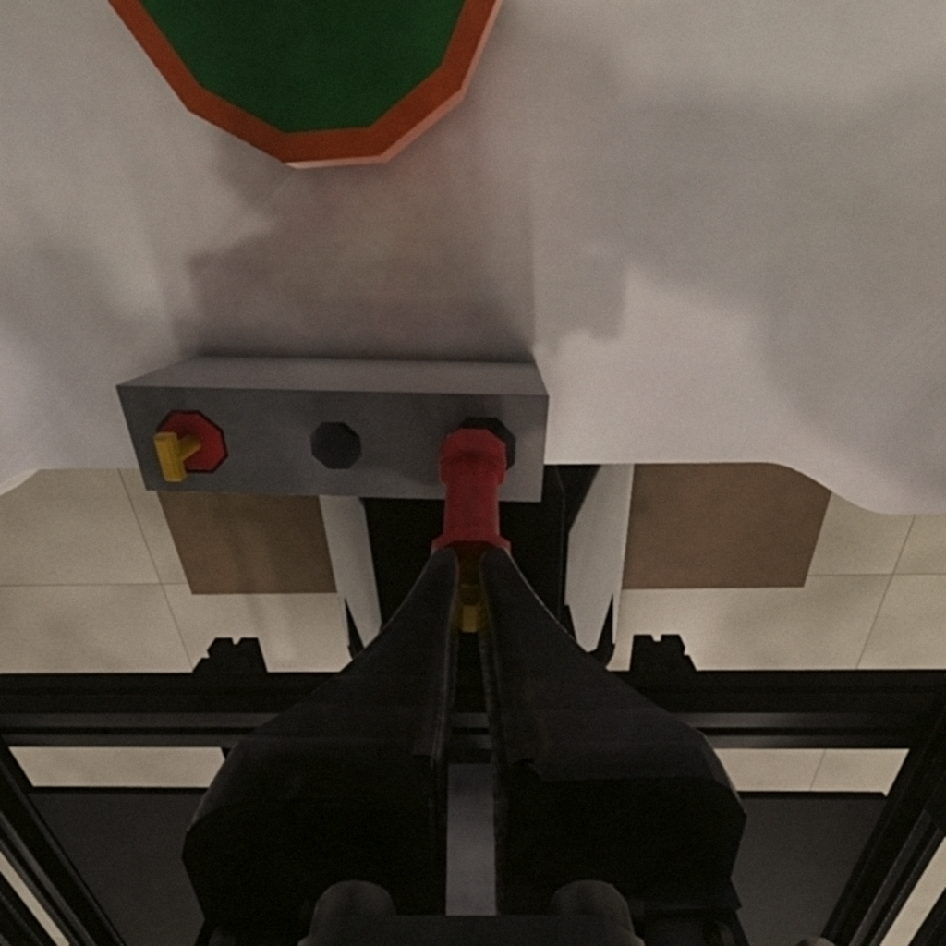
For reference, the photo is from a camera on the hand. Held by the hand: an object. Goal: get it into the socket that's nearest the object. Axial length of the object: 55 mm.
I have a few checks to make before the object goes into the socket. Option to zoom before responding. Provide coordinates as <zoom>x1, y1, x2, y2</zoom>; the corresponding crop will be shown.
<zoom>320, 370, 630, 680</zoom>
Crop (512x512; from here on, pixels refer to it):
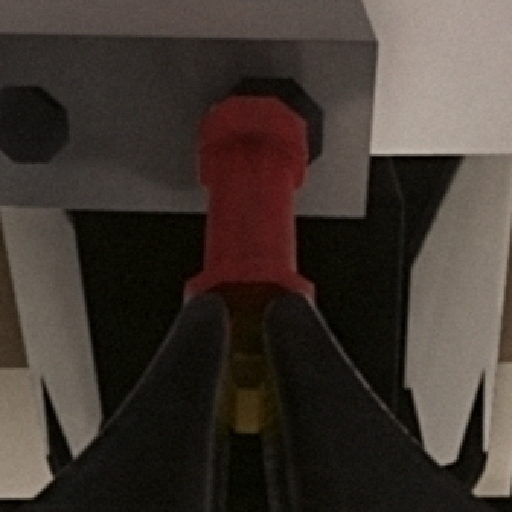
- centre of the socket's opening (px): (266, 131)
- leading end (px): (252, 132)
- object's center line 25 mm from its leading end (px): (250, 240)
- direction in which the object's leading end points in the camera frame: [0.01, -0.72, 0.69]
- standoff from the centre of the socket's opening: 6.3 mm
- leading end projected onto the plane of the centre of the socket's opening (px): (253, 120)
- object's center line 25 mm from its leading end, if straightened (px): (247, 194)
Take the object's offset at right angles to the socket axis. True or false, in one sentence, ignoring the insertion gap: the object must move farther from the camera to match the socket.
True, it must move farther from the camera.
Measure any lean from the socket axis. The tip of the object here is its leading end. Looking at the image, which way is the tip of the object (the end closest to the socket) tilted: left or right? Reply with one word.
left
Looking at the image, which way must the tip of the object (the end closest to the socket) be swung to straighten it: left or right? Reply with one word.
right
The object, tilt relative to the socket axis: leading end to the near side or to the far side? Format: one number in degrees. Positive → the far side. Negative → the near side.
-21
